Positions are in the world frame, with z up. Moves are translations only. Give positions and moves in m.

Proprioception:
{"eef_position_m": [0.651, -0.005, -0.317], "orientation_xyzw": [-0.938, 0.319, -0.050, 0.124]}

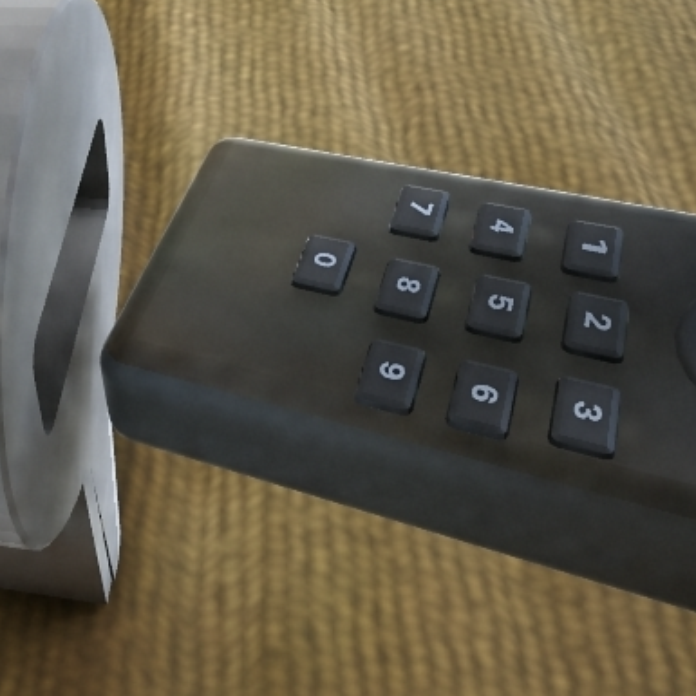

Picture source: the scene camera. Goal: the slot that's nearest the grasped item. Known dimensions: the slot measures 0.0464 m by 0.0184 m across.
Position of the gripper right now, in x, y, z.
[0.651, -0.005, -0.317]

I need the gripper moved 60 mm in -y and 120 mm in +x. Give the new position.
[0.771, -0.065, -0.317]
